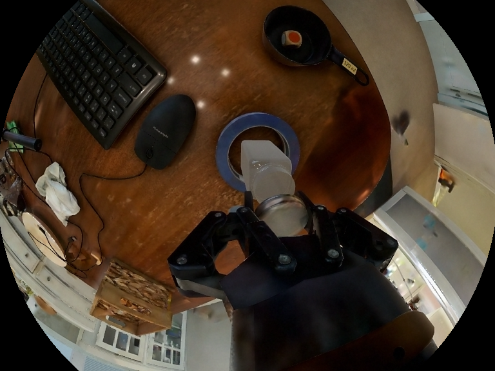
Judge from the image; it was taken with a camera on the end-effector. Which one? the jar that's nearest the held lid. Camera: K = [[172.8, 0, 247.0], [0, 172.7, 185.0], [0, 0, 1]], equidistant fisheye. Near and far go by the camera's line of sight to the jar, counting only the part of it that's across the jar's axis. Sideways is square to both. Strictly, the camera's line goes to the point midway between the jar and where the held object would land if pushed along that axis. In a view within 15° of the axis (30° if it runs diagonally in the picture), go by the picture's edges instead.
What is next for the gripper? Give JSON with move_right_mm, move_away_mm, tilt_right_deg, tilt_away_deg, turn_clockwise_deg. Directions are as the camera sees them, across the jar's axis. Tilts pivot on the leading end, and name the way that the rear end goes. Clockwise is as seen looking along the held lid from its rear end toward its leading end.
{"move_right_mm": 6.0, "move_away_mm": -14.1, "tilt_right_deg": 5, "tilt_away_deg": -4, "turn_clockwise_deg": 0}
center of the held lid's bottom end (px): (279, 215)
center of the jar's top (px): (275, 190)
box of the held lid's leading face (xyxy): [253, 193, 305, 232]
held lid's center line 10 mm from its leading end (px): (282, 223)
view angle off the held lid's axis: 46°
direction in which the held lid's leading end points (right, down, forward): [-0.07, -0.56, 0.83]
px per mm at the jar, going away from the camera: 1.0
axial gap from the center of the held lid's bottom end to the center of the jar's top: 14 mm
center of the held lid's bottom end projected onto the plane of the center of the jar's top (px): (275, 205)
